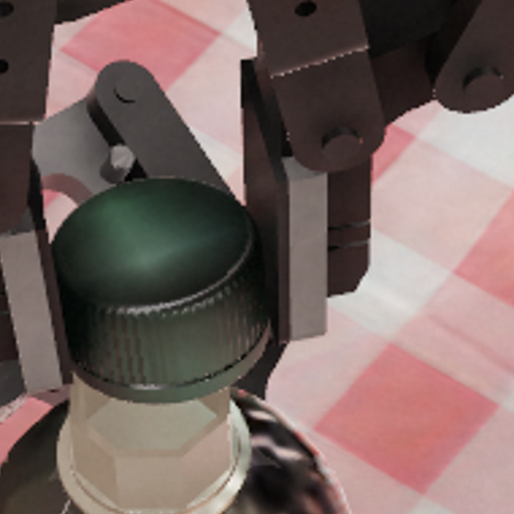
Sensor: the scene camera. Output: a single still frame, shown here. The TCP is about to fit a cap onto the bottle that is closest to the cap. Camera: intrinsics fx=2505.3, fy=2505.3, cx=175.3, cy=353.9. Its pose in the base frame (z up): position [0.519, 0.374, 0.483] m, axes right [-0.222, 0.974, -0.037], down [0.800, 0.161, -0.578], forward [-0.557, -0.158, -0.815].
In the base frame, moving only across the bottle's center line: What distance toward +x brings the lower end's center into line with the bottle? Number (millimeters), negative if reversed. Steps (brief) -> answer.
Move to the right ≈ -3.0 mm, along [-0.28, 0.96, 0.00]
Move further from the camera ≈ -4.5 mm, along [-0.96, -0.28, 0.00]
x: -3.0 × -0.28 + -4.5 × -0.96 = 5.2 mm
Answer: 5.2
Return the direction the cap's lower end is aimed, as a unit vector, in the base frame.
[0.17, 0.10, -0.98]
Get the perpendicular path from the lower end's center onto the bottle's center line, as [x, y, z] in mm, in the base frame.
[5.2, -1.6, 0.0]
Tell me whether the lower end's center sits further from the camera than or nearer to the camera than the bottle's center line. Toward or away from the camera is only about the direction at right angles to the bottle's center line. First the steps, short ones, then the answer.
Lower end at x=165, y=332, bottle at x=149, y=391
Gap along the axis ≈ 8.0 mm
Pushed straight on, it lands at x=168, y=364
Its miss has a component of 25.7 px further from the camera
Scale that way ≈ 5.7 px/mm
Offset = 25.7 / 5.7 = 4.5 mm
Answer: Further
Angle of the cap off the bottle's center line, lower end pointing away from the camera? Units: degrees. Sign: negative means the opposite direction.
-11
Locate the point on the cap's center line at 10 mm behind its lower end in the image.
x=159, y=280
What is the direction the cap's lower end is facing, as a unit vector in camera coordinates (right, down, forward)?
[0.09, 0.72, 0.69]
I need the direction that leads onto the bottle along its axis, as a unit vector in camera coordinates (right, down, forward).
[0.04, 0.58, 0.82]
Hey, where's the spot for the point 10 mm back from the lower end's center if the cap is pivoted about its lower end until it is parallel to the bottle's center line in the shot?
x=163, y=290
